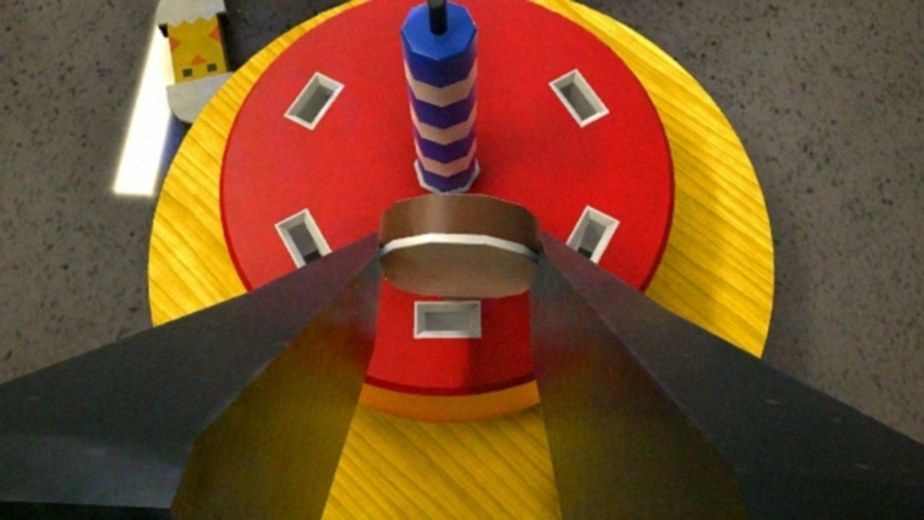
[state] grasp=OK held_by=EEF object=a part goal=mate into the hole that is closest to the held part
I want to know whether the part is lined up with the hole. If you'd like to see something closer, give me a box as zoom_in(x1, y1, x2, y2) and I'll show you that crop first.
zoom_in(370, 220, 530, 380)
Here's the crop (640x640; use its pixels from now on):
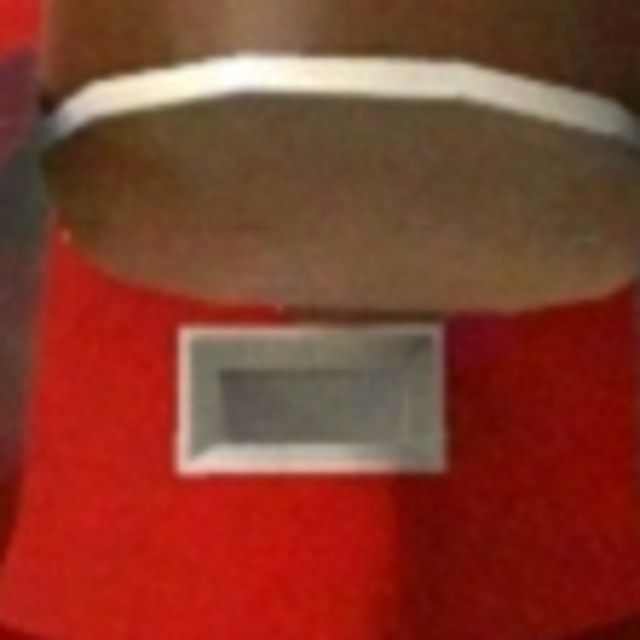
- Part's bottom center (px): (368, 308)
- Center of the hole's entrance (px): (311, 398)
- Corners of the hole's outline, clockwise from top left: (199, 346), (422, 344), (424, 451), (198, 453)
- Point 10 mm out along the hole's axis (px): (307, 341)
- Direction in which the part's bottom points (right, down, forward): [0.01, 0.29, 0.96]
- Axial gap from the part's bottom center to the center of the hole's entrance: 1.6 mm
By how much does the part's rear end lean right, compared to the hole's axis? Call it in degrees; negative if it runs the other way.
-1
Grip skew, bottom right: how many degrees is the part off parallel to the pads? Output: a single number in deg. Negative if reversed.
4
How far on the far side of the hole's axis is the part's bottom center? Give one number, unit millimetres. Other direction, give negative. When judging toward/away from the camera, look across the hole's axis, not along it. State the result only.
4.3
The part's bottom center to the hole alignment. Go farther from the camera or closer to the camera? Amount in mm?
4.3 mm closer
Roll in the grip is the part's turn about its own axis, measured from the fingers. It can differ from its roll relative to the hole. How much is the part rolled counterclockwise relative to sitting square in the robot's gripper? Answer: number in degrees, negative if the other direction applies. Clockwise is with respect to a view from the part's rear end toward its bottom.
1
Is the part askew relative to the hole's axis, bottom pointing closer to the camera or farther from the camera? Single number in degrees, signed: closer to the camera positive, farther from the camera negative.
-4
